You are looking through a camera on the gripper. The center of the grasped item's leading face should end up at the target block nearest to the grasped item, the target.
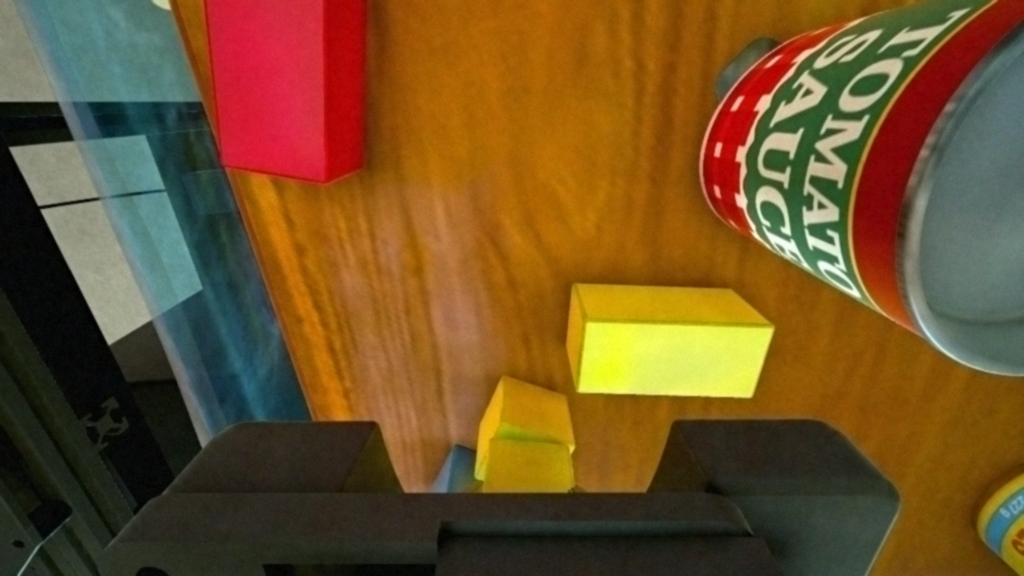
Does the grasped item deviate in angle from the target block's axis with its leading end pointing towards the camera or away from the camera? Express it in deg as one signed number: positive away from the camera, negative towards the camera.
-1

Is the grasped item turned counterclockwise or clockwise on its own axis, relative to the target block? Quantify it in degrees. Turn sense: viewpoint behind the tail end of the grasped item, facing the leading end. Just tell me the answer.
15 degrees counterclockwise

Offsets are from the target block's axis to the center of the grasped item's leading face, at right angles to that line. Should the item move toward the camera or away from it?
toward

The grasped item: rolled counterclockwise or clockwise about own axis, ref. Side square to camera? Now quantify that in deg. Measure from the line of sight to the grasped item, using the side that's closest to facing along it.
8 degrees clockwise

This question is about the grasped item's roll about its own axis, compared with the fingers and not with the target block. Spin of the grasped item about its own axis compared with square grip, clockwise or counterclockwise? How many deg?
8 degrees clockwise
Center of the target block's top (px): (523,463)
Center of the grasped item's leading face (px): (524,470)
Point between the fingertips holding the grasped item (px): (520,491)
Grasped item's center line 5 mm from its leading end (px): (524,482)
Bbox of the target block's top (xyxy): [472, 422, 577, 500]
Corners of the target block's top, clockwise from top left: (500,422), (577,446), (545,500), (472,479)
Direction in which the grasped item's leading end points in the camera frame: [0.02, -0.42, 0.91]
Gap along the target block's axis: 1.1 mm
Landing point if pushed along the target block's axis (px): (524,468)
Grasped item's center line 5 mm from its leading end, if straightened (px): (524,481)
